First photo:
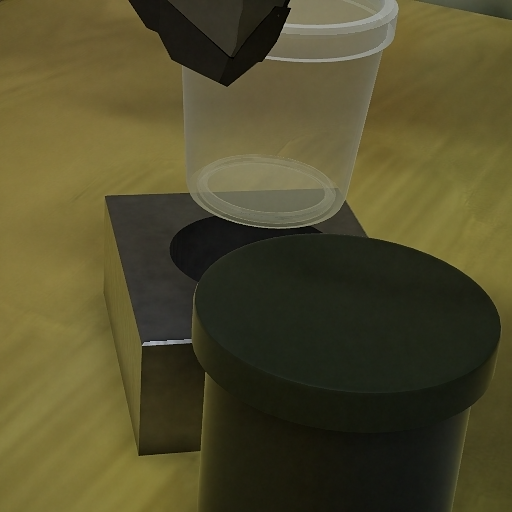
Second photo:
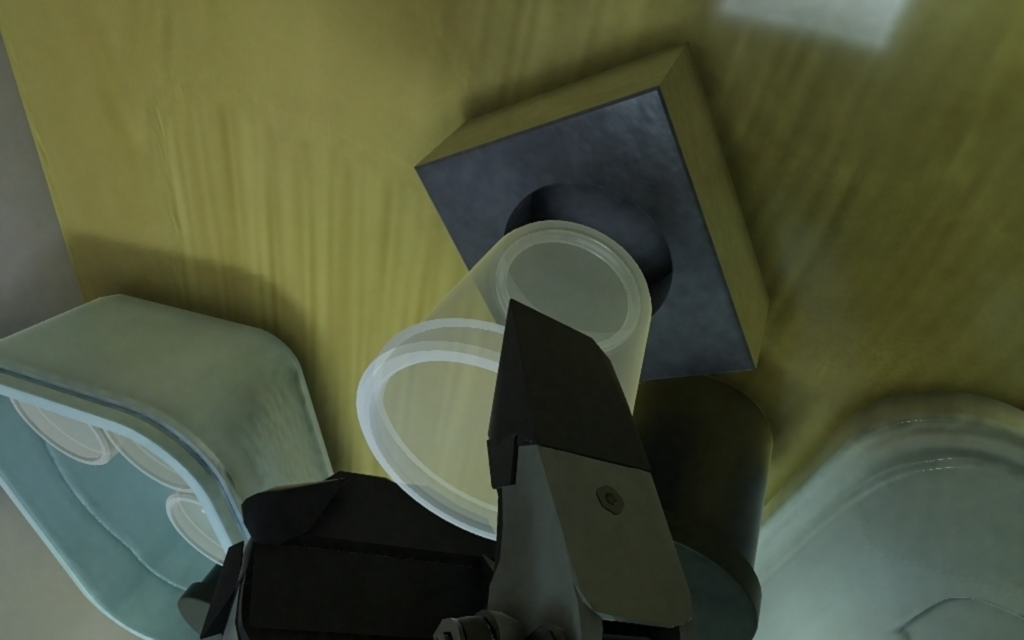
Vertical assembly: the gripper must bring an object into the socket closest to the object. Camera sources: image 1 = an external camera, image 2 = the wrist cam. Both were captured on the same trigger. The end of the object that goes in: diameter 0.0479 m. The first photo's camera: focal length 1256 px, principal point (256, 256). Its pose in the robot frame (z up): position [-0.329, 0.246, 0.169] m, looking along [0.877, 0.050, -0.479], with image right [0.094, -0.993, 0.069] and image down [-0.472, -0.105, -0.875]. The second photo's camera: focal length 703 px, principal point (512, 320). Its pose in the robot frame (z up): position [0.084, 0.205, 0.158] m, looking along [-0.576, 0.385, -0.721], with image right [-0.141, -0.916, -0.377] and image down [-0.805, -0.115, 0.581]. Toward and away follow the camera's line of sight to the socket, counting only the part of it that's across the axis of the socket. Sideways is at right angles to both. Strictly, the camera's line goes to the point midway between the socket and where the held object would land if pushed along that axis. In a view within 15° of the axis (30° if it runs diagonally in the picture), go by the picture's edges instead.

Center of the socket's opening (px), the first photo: (256, 252)
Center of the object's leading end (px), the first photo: (265, 193)
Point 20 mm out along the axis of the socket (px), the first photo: (261, 188)
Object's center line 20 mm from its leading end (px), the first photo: (272, 127)
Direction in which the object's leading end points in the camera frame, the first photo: [-0.09, 0.87, 0.49]
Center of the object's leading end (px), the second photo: (567, 292)
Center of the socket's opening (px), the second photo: (584, 262)
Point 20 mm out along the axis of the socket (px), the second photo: (560, 302)
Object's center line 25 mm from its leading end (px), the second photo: (535, 353)
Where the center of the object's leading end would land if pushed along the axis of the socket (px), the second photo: (588, 256)
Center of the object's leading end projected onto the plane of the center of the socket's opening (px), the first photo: (261, 249)

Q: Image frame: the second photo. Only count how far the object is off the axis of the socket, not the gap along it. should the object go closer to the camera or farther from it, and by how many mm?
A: farther from the camera, 2 mm

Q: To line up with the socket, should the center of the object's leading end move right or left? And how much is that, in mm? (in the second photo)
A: 0 mm

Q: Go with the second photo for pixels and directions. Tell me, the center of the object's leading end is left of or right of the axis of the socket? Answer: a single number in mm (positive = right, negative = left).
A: 0

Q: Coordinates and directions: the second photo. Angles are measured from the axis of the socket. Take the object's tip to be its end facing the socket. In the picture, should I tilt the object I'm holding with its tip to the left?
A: No

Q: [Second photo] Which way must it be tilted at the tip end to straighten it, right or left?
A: right

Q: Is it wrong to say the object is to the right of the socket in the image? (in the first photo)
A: No
